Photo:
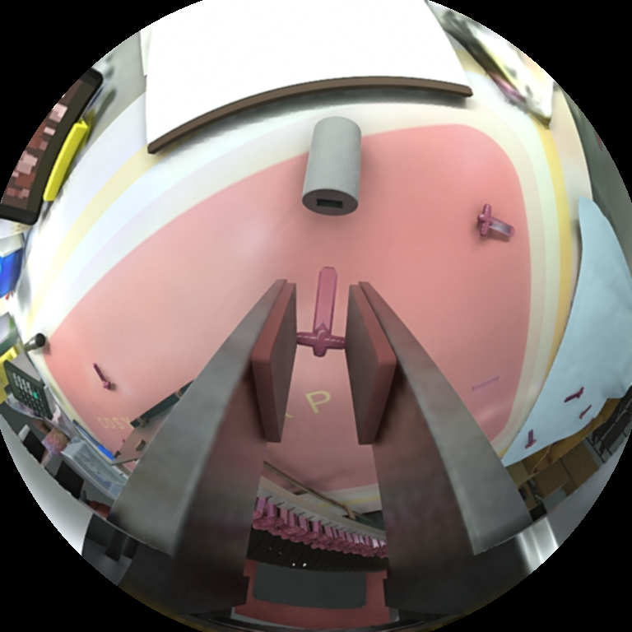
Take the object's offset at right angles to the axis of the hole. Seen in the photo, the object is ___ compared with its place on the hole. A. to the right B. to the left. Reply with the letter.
A
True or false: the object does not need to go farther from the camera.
True
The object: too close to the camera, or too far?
Too far
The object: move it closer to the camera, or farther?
Closer
